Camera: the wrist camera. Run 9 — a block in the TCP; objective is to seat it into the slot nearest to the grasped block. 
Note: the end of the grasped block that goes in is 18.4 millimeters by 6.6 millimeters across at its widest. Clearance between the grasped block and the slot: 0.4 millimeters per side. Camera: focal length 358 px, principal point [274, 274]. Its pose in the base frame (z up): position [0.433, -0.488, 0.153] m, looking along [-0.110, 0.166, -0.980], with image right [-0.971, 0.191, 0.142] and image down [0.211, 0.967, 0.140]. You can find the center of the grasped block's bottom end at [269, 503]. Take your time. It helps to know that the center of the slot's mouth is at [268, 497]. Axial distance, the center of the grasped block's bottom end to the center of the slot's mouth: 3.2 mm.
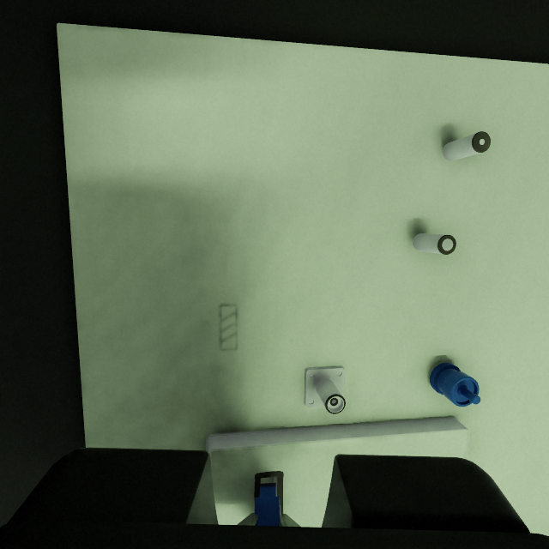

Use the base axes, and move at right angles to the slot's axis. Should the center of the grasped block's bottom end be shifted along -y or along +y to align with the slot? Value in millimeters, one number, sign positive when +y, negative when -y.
0.1
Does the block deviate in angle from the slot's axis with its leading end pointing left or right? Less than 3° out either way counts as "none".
Right
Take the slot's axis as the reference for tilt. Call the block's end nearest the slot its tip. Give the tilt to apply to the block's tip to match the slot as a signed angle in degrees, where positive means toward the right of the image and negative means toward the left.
-9°
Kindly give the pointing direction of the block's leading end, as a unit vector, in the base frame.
[-0.15, 0.05, -0.99]
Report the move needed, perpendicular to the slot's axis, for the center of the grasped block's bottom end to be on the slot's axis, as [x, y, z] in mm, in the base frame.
[-0.1, 0.1, 0.0]
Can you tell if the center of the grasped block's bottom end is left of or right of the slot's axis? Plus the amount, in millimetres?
0.1 mm left
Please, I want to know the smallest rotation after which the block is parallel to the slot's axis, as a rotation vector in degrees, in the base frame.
[-3, -8, 0]
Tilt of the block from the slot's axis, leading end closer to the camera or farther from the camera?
Farther
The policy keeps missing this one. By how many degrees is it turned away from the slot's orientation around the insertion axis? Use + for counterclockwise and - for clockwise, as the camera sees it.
4°
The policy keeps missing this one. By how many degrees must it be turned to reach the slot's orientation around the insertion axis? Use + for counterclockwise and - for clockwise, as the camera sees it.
-4°
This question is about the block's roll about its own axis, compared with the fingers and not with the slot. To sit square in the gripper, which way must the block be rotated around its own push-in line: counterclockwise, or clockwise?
It must be rotated clockwise, by 5 degrees.
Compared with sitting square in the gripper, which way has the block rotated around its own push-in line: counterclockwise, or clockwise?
It has rotated counterclockwise, by 5 degrees.
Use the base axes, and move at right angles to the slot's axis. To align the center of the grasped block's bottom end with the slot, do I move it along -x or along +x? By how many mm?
0.1 mm -x
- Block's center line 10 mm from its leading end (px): [269, 522]
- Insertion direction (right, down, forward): [-0.14, -0.14, 0.98]
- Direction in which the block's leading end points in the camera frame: [0.01, -0.12, 0.99]
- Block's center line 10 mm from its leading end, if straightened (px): [272, 522]
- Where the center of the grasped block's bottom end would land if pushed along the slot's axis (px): [268, 497]
